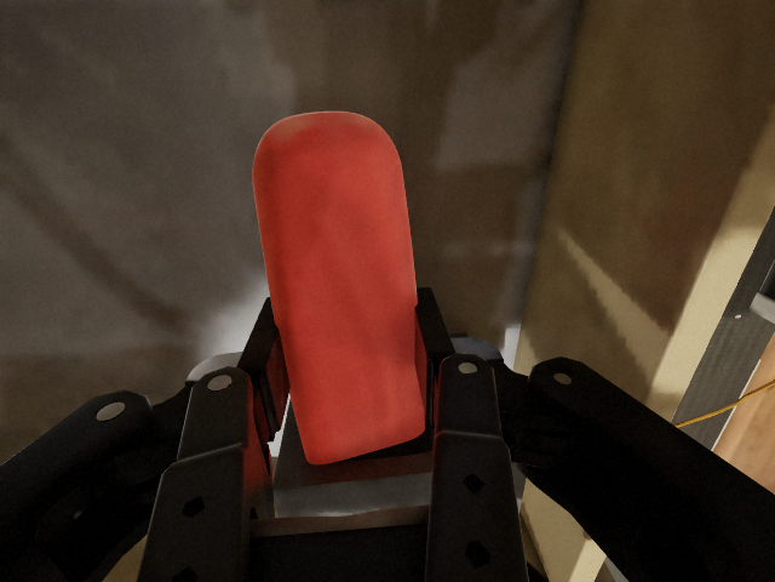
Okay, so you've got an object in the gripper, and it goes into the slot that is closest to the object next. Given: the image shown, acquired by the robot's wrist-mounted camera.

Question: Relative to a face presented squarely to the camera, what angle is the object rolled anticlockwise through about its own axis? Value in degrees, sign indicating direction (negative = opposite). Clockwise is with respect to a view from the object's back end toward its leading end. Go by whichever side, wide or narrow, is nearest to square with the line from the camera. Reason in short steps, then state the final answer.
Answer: Across its leading end, its midline runs from (304,448) to (420,416)
Square to the camera, that would run from (304,443) to (422,420)
So it's rolled about 6° anticlockwise
Answer: 6
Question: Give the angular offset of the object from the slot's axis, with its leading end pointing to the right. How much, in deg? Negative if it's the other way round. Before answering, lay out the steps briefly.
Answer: Leading end at (364,431)
50 mm back along its center line: (347,317)
If it were straight, that would be at (351,317)
The difference has a component of 3.8 px to the left
At about 3.3 px/mm, that's 3.8 / 3.3 = 1.2 mm
Its back end leans asin(1.2 / 50) = 1° that way, so its leading end points to the right
Answer: 1
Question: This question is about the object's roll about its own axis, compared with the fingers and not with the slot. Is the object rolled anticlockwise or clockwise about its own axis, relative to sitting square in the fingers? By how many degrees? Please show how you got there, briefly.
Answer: Across its leading end, its midline runs from (304,448) to (420,416)
Square in the fingers, that would run from (304,438) to (423,425)
So it's rolled about 12° anticlockwise
Answer: anticlockwise, 12°
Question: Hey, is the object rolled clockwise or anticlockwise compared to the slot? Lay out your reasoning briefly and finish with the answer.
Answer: Across its leading end, its midline runs from (304,448) to (420,416)
Matched to the slot, that would run from (304,439) to (423,424)
So it's rolled about 11° anticlockwise
Answer: anticlockwise
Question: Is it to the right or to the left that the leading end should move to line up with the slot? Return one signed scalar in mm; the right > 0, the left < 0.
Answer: 4.4
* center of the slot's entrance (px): (376,433)
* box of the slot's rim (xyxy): [313, 407, 440, 462]
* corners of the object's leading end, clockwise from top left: (302,428), (411,398), (429,435), (306,472)
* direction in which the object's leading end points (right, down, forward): [0.07, 0.88, 0.47]
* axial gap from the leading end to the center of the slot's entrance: 1.1 mm
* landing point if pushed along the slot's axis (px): (364,433)
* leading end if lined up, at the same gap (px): (376,431)
